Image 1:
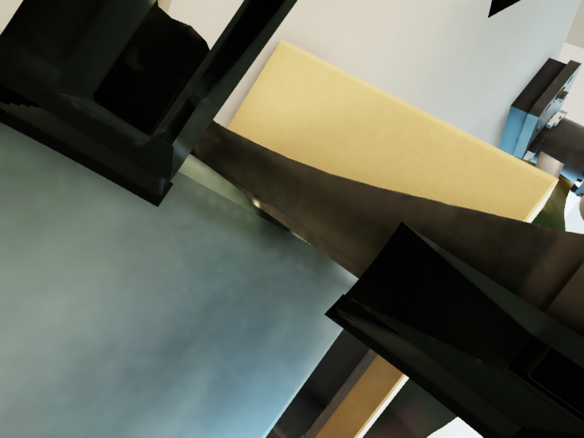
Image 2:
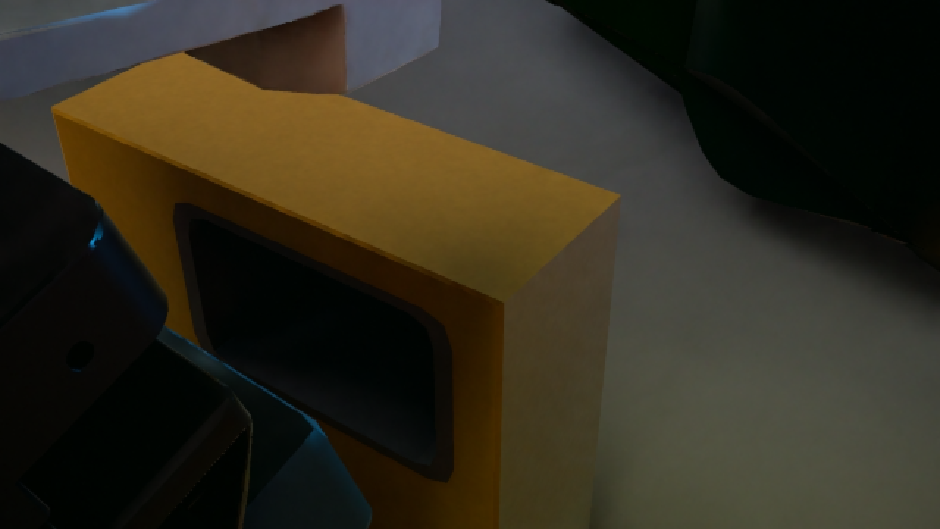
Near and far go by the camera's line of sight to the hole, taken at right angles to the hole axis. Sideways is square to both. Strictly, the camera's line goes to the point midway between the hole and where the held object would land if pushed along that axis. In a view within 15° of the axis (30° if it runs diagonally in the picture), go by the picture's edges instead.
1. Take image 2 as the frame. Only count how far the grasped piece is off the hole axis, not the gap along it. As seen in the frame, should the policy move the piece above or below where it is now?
Above

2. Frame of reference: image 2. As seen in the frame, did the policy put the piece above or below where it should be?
Below

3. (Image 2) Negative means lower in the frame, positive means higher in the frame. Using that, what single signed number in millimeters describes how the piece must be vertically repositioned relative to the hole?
+1.1 mm

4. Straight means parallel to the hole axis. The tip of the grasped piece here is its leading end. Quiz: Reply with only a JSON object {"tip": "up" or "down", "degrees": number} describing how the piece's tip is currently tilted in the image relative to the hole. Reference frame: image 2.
{"tip": "up", "degrees": 9}

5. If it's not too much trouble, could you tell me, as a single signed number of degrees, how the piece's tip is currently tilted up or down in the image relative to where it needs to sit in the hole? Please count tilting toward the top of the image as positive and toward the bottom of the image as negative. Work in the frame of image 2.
+9°

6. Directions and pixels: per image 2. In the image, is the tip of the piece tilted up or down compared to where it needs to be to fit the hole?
up

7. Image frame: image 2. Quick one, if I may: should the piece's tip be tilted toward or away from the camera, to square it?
Away

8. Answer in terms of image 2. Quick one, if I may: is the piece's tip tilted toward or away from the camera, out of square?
Toward

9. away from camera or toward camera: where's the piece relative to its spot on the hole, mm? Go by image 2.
toward camera, 1.7 mm

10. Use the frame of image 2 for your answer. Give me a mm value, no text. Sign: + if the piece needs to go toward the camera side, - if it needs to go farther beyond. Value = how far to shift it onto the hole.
-1.7
